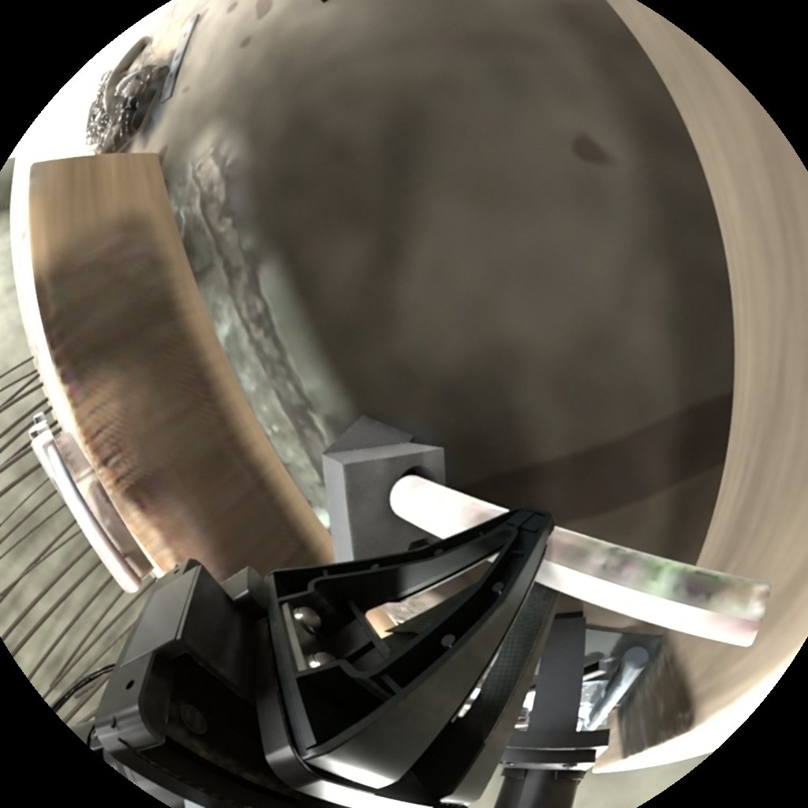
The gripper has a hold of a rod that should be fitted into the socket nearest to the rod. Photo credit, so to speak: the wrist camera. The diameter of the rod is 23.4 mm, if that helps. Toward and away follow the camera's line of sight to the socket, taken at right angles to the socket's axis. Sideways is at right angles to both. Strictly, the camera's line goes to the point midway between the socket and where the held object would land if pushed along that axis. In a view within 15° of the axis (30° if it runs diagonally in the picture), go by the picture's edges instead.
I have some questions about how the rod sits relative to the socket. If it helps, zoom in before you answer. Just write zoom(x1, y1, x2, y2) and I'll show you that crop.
zoom(340, 410, 500, 570)
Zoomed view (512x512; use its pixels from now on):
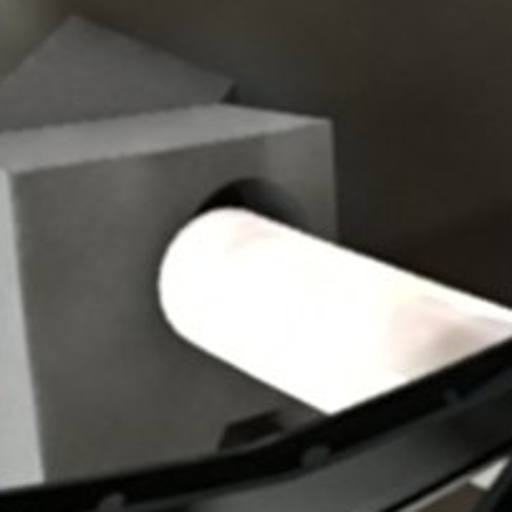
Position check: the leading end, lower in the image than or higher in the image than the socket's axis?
lower
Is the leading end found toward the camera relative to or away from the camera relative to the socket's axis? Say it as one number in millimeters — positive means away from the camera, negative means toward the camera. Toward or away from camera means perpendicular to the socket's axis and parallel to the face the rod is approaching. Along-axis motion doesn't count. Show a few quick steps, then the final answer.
Leading end at [223, 278], socket at [248, 252]
Gap along the axis ≈ 3.0 mm
Pushed straight in, it lands at [214, 274]
Its miss has a component of 22.2 px toward the camera
Scale that way ≈ 4.88 px/mm
Offset = 22.2 / 4.88 = 4.5 mm
Final answer: -4.5
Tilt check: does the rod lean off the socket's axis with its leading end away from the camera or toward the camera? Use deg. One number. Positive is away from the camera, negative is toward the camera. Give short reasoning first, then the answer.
Leading end at [223, 278]
50 mm back along its center line: [395, 355]
If it were straight, that would be at [421, 360]
The difference has a component of 25.0 px toward the camera
At about 5.57 px/mm, that's 25.0 / 5.57 = 4.5 mm
Its back end leans asin(4.5 / 50) = 5° that way, so its leading end points away from the camera
Final answer: 5
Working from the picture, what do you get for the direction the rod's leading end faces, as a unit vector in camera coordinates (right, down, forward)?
[-0.41, 0.06, 0.91]
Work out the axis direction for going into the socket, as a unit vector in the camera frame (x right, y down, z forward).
[-0.49, 0.03, 0.87]
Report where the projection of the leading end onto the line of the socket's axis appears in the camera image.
[257, 255]
